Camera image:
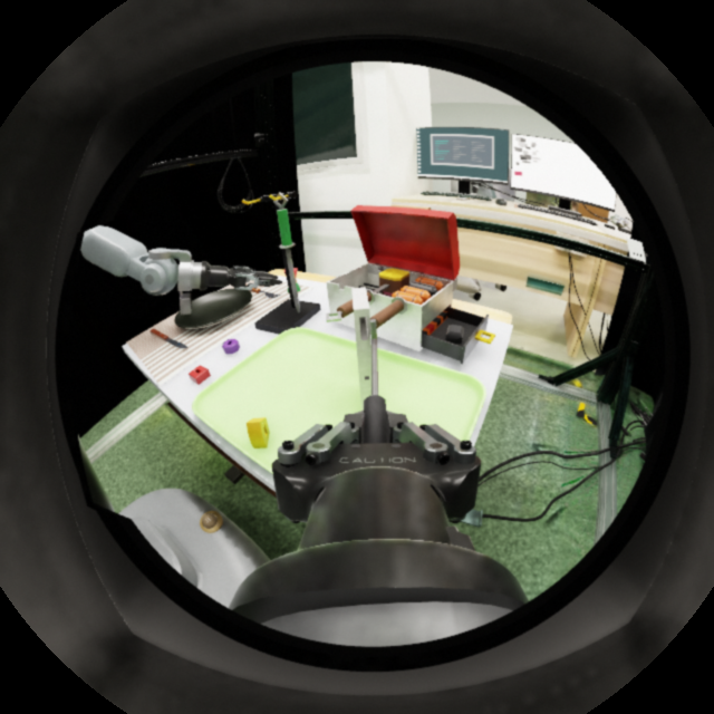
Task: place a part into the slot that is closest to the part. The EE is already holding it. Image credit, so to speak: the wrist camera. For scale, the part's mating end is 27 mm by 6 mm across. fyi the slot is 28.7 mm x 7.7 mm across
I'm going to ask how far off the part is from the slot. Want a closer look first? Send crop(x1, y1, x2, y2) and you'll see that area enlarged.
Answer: crop(310, 260, 430, 380)
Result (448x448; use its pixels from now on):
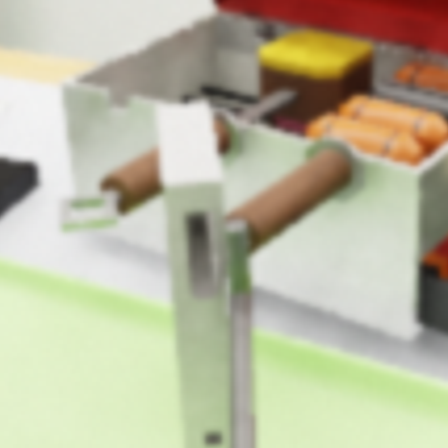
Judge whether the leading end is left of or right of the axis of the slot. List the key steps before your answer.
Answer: Leading end at (238, 258), slot at (201, 257)
Gap along the axis ≈ 3.1 mm
Pushed straight in, it lands at (237, 253)
Its miss has a component of 36.2 px right
Scale that way ≈ 3.57 px/mm
Offset = 36.2 / 3.57 = 10.1 mm
So: right
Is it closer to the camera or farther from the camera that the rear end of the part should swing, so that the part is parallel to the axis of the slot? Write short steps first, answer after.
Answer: If it were straight, the part would be seen about 31° from end-on
It's seen about 35° from end-on
Its rear end leans 35 - 31 = 4° farther from the camera, so its leading end points closer to the camera
So: closer
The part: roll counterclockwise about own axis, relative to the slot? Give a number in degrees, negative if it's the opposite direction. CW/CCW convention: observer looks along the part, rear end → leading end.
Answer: 2
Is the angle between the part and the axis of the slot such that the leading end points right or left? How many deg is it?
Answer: right, 5°
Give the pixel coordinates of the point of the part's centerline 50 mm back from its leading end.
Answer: (240, 375)
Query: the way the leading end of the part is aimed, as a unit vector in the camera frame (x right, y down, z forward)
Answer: [0.04, -0.64, 0.77]
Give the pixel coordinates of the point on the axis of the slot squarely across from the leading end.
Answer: (202, 262)
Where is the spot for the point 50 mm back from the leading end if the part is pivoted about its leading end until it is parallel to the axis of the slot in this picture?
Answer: (258, 362)
